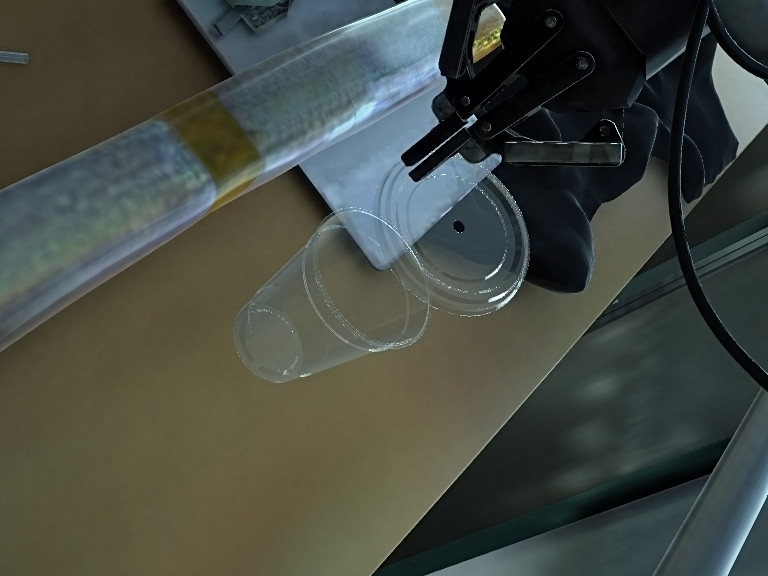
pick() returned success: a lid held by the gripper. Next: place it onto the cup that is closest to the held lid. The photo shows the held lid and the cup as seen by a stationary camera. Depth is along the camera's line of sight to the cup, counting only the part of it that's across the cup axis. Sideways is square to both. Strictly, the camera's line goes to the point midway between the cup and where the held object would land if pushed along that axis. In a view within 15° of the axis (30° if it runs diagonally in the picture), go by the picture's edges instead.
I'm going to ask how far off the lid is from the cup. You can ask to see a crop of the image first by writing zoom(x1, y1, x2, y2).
zoom(180, 90, 580, 490)
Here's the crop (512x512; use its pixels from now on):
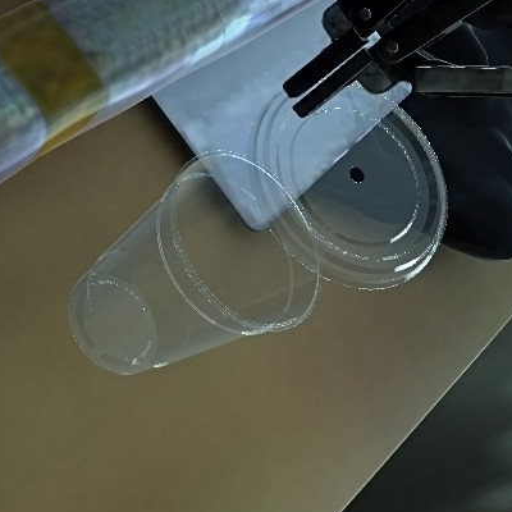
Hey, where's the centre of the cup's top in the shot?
(249, 238)
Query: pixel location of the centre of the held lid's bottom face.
(347, 182)
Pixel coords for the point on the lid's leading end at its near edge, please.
(271, 232)
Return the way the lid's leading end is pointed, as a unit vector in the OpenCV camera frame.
[-0.47, 0.37, 0.80]
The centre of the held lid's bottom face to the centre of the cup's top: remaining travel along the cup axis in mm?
81.3 mm
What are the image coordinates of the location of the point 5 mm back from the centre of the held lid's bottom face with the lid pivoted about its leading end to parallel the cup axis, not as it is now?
(355, 177)
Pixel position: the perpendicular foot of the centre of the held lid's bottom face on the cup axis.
(371, 162)
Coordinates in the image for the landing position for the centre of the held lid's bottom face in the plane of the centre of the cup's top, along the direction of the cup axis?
(224, 258)
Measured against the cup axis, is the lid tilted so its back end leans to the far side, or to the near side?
near side
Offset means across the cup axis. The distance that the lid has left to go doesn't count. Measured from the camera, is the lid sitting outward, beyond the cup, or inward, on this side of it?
Inward
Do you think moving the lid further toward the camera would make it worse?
Yes
